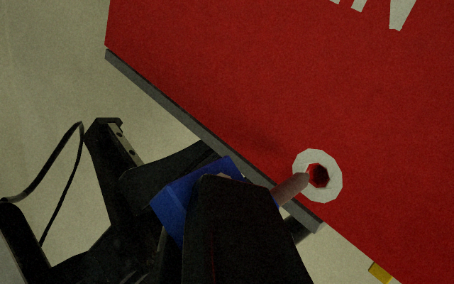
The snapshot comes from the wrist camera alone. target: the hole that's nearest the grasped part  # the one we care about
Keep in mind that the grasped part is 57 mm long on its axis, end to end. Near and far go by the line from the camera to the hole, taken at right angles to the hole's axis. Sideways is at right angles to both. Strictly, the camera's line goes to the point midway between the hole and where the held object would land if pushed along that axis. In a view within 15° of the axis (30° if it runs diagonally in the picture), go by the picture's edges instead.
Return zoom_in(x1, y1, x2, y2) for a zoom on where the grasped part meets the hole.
zoom_in(240, 120, 350, 230)
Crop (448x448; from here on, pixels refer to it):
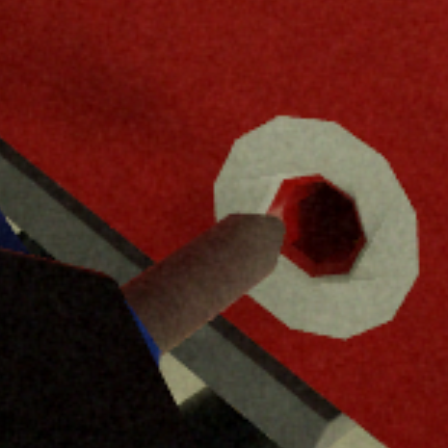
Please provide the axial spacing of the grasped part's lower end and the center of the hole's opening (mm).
6.8 mm
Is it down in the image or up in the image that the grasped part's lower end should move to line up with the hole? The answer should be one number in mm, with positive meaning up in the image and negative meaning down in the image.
-1.7
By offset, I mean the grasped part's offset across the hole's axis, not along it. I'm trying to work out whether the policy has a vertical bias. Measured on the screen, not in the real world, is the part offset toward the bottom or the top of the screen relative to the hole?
Top
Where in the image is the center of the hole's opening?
(311, 227)
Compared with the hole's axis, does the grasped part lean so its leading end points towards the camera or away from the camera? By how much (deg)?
Away, 1°
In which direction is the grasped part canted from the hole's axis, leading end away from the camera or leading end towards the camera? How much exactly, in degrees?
Away, 1°
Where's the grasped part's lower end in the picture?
(275, 226)
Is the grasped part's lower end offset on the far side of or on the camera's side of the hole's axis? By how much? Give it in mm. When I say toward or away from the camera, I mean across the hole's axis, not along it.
Camera's side, 1.7 mm
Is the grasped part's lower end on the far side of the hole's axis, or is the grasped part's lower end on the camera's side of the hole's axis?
Camera's side
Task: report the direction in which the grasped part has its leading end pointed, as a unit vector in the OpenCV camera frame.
[0.62, -0.28, 0.73]
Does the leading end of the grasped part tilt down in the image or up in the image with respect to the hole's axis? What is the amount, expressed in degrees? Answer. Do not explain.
Up, 3°
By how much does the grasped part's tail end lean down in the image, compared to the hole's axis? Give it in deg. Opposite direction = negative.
3
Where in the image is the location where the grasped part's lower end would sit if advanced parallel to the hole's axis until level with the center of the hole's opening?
(315, 203)
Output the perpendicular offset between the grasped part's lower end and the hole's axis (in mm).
2.4 mm
